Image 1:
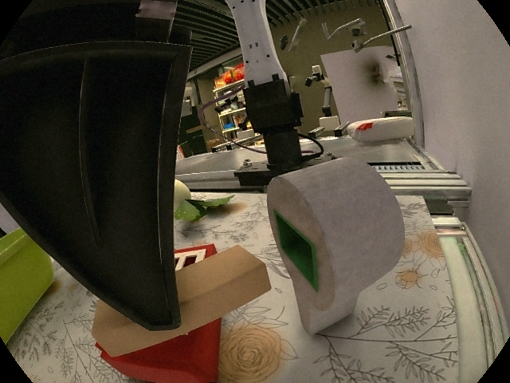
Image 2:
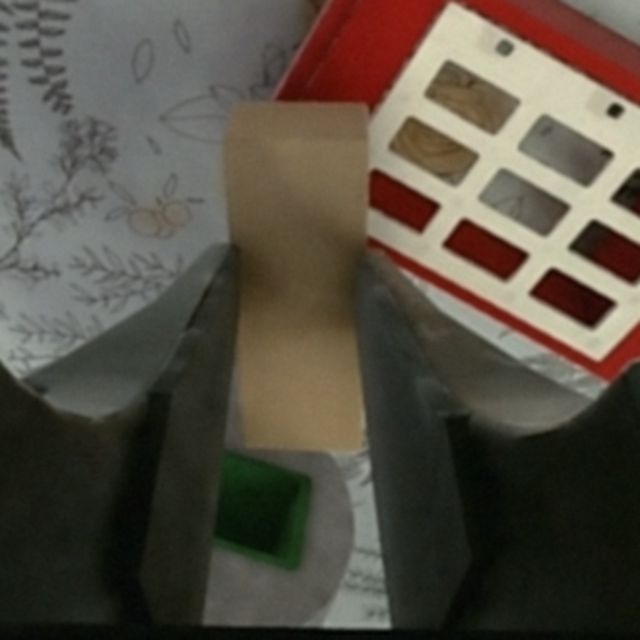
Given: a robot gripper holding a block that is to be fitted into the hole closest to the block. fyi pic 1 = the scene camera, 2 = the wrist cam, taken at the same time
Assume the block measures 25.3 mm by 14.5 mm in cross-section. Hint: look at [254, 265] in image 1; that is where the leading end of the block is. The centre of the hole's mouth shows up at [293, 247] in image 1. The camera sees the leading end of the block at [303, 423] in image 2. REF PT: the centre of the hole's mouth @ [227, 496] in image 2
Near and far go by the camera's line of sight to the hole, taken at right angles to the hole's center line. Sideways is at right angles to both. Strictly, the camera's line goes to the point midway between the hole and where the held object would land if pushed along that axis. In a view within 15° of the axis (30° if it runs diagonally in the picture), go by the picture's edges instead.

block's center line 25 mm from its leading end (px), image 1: [204, 289]
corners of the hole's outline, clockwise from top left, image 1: [275, 212], [311, 245], [314, 286], [282, 248]
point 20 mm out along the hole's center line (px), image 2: [247, 431]
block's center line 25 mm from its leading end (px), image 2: [301, 335]
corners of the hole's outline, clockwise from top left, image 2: [173, 439], [300, 480], [287, 560], [146, 515]
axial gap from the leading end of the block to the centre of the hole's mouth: 15.6 mm
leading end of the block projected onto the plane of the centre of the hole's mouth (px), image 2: [286, 472]
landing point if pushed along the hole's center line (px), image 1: [285, 253]
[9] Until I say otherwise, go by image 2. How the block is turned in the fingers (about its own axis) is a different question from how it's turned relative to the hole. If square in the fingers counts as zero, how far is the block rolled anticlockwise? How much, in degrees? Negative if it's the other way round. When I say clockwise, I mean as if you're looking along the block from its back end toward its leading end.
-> -3.6
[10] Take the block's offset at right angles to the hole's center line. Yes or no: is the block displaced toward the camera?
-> No
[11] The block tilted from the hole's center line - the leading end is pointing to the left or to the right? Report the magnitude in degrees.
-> right, 14.6 degrees
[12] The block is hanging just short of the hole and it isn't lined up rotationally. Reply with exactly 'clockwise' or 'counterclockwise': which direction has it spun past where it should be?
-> counterclockwise
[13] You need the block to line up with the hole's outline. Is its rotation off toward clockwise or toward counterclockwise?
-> It's off toward counterclockwise.
